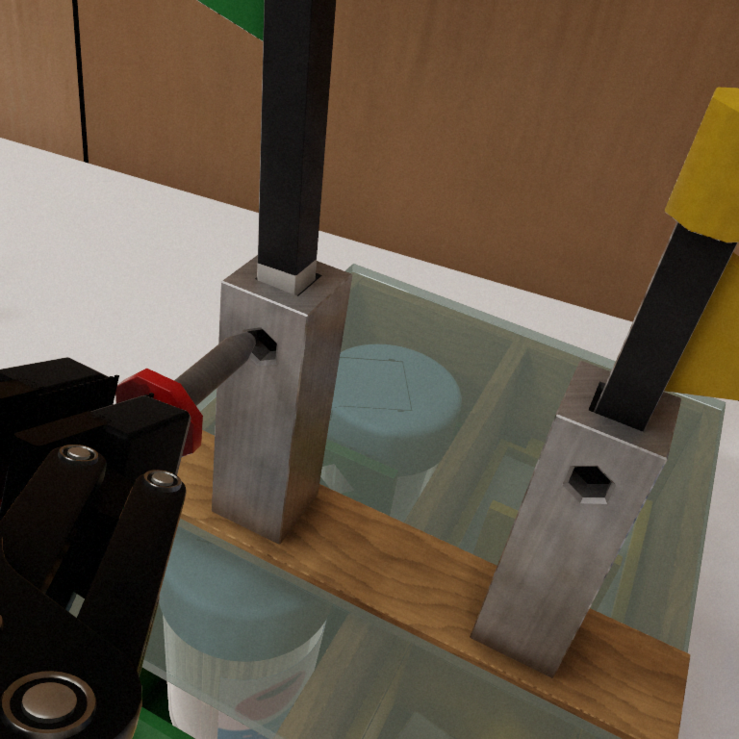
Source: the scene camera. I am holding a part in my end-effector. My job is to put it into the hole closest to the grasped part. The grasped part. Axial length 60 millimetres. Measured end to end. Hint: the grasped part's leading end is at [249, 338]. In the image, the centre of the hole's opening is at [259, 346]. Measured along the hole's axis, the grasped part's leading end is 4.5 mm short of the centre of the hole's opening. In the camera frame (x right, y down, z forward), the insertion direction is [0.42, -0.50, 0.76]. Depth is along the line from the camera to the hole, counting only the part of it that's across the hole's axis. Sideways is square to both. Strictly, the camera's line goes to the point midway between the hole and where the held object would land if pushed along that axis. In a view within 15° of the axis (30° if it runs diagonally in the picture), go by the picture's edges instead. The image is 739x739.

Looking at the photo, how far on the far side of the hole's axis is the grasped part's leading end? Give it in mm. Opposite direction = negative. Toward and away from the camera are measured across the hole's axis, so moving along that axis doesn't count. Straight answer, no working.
-3.9

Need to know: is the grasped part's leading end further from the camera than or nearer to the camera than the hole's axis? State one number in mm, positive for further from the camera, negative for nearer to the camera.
-3.9
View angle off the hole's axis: 45 deg
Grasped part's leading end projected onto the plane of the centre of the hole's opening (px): [261, 328]
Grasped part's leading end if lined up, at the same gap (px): [247, 357]
